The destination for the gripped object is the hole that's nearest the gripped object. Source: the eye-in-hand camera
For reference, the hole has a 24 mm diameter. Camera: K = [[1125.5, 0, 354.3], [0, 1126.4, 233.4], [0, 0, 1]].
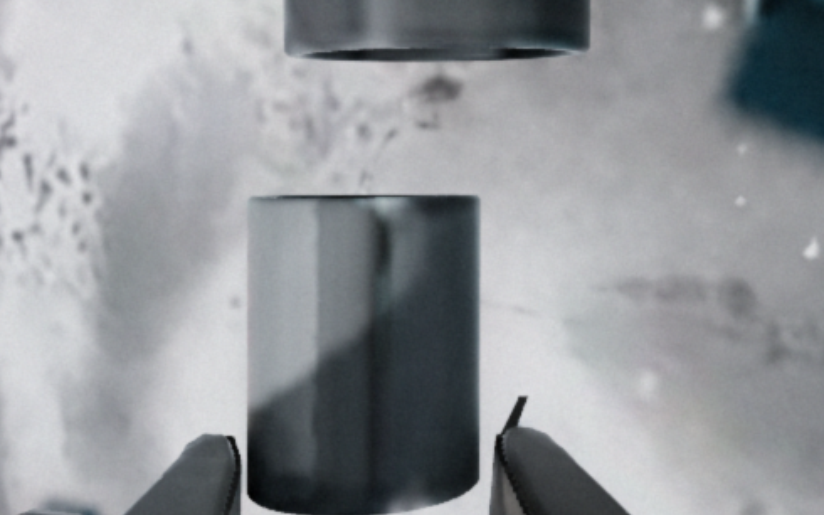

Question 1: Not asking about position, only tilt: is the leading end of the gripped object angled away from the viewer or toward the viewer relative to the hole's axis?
Away

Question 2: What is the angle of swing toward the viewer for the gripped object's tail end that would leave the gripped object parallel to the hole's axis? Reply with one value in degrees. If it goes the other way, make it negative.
-6

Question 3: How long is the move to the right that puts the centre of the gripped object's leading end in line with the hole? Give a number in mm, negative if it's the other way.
+6.2

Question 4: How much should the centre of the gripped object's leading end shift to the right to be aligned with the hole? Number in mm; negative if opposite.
+6.2

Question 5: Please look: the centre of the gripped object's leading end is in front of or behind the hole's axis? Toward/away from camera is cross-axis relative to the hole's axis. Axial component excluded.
In front

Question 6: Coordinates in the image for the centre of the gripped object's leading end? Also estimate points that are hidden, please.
[363, 192]

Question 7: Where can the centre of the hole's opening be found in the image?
[435, 54]

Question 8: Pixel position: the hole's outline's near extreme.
[439, 47]

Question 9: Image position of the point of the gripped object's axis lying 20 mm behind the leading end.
[363, 436]

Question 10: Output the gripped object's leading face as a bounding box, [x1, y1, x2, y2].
[246, 188, 480, 195]

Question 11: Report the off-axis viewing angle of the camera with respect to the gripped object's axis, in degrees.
88 degrees

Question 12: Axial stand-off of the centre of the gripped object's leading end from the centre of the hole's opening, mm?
11.7 mm

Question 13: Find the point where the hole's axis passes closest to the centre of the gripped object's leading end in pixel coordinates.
[434, 182]

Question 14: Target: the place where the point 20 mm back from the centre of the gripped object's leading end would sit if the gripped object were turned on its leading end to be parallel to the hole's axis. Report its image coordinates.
[364, 430]

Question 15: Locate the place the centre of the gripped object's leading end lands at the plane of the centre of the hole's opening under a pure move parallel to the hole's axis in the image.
[363, 47]
